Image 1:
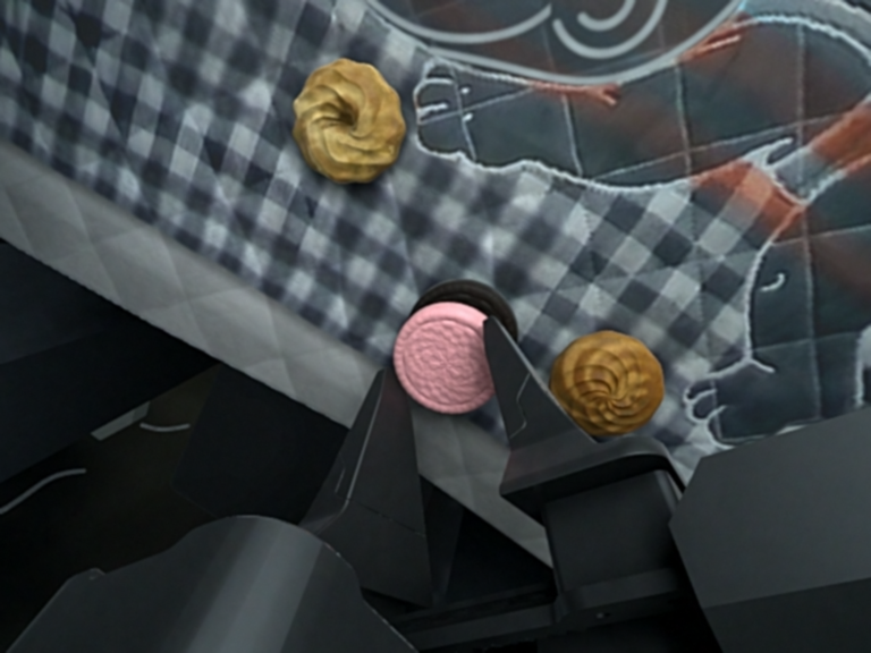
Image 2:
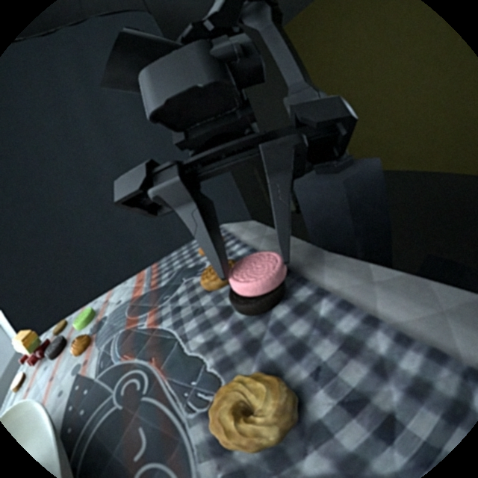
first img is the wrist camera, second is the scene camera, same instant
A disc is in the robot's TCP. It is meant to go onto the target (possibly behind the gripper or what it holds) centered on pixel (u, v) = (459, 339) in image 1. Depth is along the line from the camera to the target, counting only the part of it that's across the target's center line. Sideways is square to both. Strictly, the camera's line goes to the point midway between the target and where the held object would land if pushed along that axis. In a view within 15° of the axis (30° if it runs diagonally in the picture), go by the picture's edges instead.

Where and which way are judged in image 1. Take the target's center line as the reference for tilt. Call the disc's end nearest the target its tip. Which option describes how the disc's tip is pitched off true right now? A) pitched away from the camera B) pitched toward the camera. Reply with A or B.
B
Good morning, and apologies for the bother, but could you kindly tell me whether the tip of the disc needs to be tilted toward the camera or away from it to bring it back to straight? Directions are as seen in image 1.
Away
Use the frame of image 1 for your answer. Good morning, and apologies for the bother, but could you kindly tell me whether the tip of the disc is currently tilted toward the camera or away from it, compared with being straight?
Toward
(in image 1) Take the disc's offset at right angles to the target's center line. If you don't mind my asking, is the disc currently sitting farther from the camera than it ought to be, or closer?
farther
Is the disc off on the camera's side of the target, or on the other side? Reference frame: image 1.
the other side
